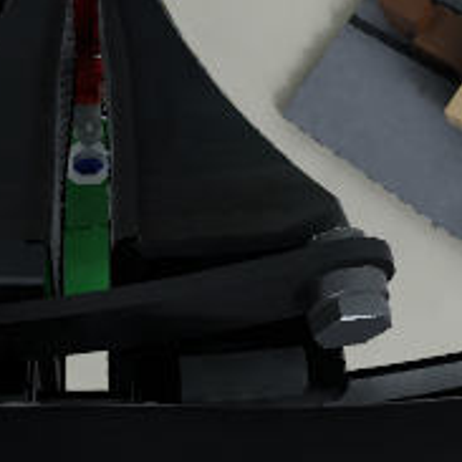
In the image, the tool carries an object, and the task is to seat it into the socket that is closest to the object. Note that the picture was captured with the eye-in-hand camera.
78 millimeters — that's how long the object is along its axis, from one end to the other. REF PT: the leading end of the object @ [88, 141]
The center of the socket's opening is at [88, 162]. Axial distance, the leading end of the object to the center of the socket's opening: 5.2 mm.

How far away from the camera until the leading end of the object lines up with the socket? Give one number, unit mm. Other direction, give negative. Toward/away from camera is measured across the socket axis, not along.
-1.6
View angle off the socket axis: 35°
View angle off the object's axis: 37°
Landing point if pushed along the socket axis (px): [89, 156]
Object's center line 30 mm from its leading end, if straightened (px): [82, 42]
